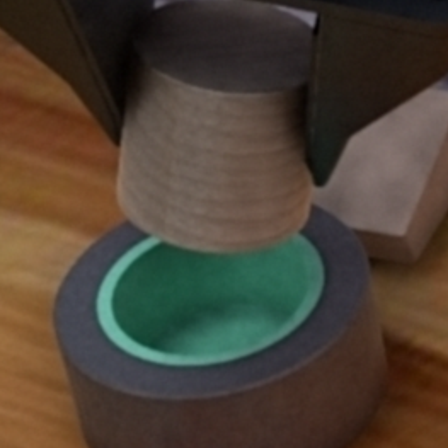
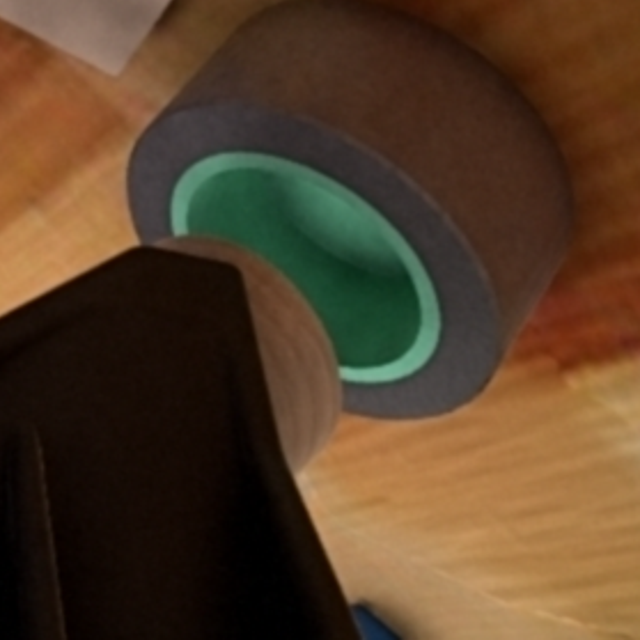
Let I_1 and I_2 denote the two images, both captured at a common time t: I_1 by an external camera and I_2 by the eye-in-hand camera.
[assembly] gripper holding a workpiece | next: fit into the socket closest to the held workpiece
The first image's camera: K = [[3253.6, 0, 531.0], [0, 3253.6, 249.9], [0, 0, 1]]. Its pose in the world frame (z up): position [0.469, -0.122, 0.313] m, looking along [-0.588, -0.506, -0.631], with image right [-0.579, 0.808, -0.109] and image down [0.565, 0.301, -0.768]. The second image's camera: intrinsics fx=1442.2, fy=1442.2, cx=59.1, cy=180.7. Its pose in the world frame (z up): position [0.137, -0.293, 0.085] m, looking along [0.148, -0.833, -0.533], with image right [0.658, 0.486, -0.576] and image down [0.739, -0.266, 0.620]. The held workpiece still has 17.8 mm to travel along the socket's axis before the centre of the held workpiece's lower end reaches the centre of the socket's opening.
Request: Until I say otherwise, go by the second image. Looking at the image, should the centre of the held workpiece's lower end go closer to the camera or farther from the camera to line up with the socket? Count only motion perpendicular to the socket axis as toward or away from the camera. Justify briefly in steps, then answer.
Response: The second image: leading end at x=227, y=353, socket at x=298, y=271
The first image: leading end at x=213, y=202, socket at x=210, y=288
Let g be the gap along the axis, d the offset away from the second image's camera, and s the offset to the right in the second image
s ≈ -0.9 mm
In the second image it looks 12.5 mm out along the axis: 0.81 g + 0.58 d = 12.5
In the first image it looks 3.4 mm across the axis (right is positive): -0.89 d - 0.45 s = 3.4
Solving: g = 17.8 mm, d = -3.4 mm
=> farther

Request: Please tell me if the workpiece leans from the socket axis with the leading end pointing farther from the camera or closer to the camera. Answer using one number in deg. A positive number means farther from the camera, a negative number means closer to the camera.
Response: 13

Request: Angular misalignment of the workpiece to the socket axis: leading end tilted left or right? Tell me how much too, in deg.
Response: 10° right
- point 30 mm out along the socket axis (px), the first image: x=177, y=143
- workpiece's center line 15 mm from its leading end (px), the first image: x=222, y=121
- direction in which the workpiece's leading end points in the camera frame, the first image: [-0.15, 0.84, 0.53]
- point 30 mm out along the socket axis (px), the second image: x=169, y=445
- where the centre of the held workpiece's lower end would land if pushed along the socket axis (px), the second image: x=302, y=254
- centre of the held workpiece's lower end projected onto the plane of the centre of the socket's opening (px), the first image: x=231, y=286
